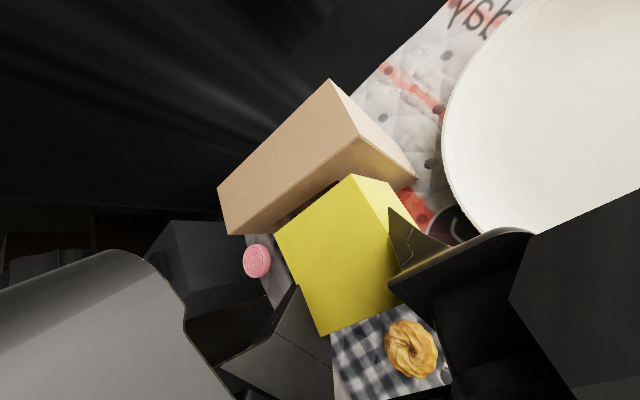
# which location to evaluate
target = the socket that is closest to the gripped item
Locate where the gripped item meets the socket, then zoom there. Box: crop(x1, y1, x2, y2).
crop(170, 90, 470, 390)
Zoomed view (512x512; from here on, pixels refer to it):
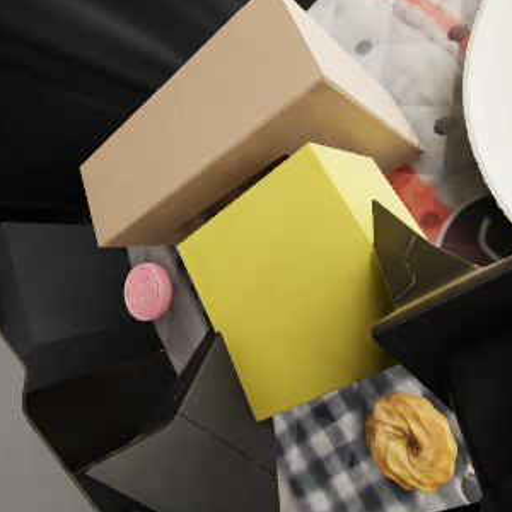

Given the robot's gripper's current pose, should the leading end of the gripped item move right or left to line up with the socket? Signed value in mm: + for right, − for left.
-5.9

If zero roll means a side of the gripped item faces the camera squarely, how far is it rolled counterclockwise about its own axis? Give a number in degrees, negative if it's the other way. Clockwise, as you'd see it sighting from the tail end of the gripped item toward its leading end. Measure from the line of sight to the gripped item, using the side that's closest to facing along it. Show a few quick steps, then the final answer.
Across its leading end, its midline runs from (227, 237) to (346, 150)
Square to the camera, that would run from (213, 237) to (351, 157)
So it's rolled about 25° counterclockwise
Final answer: 25

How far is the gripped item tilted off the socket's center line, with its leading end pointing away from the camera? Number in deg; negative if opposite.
-3

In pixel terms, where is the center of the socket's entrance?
(267, 202)

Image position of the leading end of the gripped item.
(281, 198)

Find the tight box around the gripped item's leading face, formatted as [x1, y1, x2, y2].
[175, 140, 371, 246]

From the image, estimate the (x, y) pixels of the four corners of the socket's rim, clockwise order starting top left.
(169, 233), (284, 153), (352, 175), (256, 232)

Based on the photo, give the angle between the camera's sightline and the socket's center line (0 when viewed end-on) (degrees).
72°

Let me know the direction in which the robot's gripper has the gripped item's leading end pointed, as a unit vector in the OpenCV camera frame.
[-0.47, -0.83, 0.30]

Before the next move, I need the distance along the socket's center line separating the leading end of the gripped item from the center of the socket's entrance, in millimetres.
7.6 mm

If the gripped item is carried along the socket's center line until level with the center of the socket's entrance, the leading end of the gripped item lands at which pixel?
(273, 180)

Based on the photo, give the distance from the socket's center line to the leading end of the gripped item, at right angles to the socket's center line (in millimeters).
22.7 mm
